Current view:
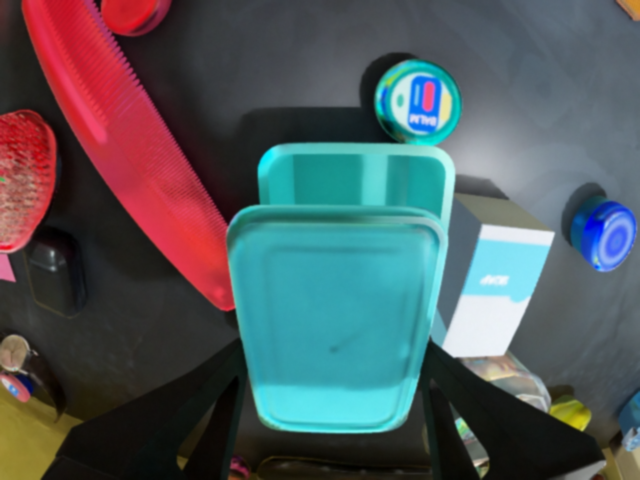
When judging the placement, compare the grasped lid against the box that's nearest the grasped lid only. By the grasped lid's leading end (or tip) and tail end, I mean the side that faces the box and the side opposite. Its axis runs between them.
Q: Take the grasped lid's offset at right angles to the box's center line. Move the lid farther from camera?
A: No
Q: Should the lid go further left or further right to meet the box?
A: right
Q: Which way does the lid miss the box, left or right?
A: left
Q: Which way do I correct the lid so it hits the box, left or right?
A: right
